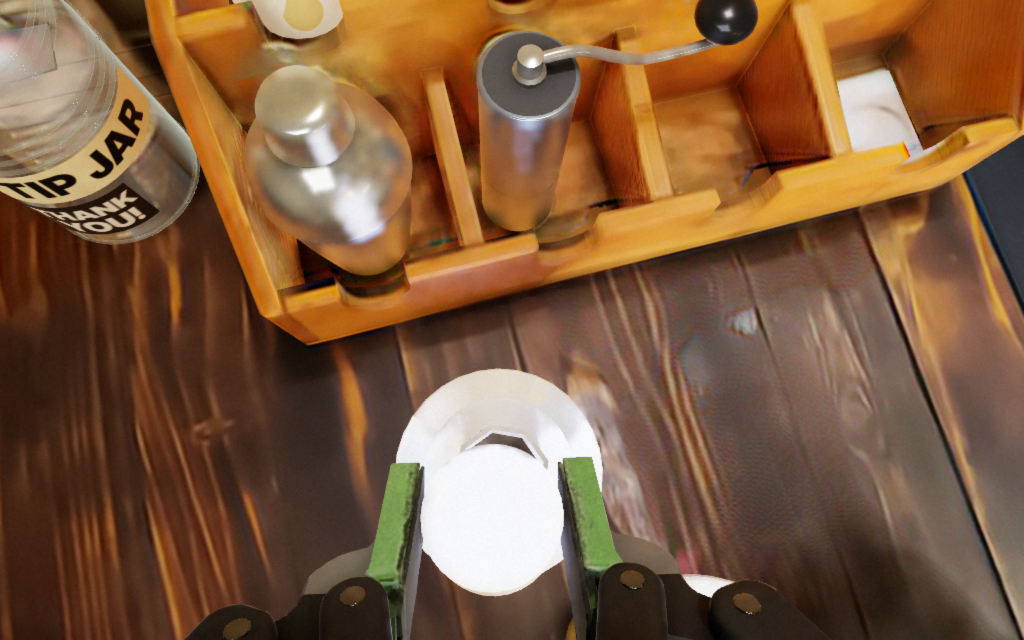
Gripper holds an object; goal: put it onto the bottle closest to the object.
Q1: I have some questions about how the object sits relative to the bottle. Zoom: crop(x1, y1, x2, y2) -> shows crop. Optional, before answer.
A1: crop(340, 330, 650, 640)
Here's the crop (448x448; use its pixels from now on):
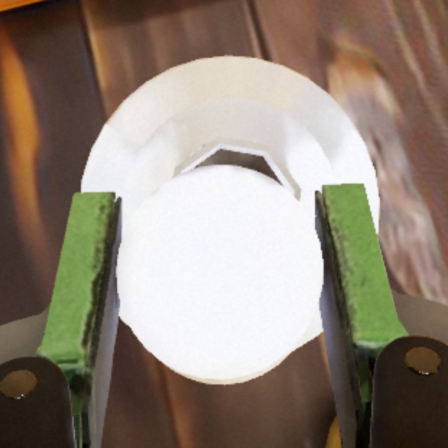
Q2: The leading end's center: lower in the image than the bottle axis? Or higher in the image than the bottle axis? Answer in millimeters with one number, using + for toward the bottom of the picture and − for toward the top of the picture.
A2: 13
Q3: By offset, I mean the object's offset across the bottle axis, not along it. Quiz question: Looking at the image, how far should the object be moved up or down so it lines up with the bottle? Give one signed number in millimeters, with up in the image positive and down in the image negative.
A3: +13 mm
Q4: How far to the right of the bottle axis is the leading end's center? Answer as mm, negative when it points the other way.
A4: -2
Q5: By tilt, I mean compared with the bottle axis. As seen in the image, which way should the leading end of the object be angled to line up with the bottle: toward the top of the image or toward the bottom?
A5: top
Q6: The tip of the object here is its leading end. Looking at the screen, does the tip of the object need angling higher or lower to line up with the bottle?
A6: Higher
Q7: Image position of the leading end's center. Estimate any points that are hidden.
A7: (222, 283)
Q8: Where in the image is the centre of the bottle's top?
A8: (233, 205)
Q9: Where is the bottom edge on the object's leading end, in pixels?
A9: (221, 384)
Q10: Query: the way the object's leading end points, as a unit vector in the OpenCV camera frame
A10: [0.00, 0.45, 0.90]
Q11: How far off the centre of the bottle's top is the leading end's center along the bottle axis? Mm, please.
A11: Hard to tell when looking along the axis: about 5 to 24 mm. A side view would settle it.
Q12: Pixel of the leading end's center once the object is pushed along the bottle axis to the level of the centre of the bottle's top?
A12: (222, 276)
